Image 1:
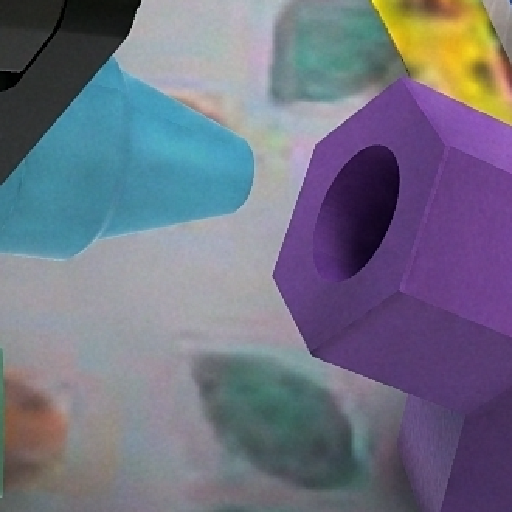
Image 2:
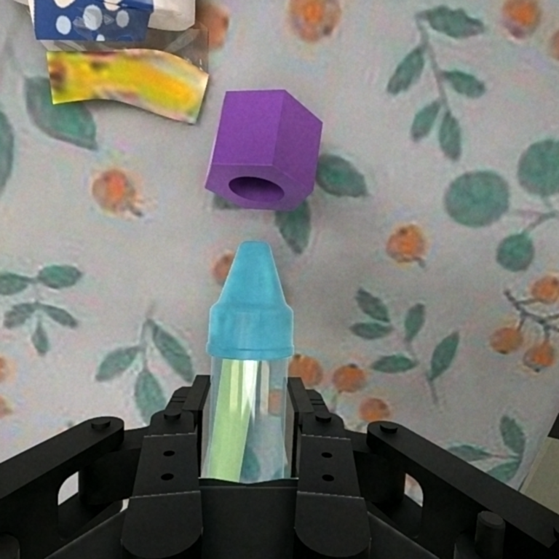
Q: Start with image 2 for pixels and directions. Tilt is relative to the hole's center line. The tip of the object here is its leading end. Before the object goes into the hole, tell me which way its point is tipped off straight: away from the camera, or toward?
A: Toward
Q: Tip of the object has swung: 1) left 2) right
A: 1
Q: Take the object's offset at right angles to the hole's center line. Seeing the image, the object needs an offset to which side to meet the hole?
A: The left
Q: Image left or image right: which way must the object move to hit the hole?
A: Image left
